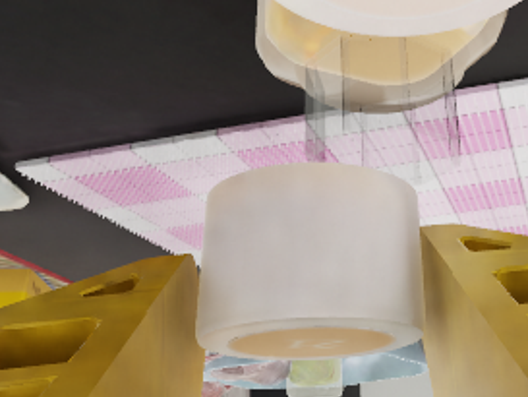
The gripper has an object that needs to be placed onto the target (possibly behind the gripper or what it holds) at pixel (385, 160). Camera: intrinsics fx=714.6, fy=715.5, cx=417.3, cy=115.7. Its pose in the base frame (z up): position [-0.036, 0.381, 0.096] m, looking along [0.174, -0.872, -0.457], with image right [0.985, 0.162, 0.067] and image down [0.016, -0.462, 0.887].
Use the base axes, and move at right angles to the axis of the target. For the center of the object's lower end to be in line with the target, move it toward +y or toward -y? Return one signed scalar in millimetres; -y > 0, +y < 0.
0.0

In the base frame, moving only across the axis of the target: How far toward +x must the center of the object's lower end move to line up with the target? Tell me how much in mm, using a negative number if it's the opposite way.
10.1

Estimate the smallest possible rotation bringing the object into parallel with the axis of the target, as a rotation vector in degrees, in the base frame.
[0, 1, 0]

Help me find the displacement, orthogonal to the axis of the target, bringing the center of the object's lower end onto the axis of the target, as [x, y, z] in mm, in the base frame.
[10.1, 0.0, 0.0]

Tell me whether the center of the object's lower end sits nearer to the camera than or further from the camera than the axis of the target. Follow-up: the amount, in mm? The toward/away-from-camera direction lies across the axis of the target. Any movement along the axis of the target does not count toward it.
Nearer, 0.9 mm
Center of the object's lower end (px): (314, 201)
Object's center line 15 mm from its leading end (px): (313, 313)
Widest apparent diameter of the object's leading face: 211 px
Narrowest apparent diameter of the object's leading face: 75 px
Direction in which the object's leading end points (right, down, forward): [-0.06, -0.89, 0.46]
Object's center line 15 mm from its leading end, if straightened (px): (314, 312)
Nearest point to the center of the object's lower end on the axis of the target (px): (387, 201)
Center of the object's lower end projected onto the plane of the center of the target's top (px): (314, 160)
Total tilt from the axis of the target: 0.6°
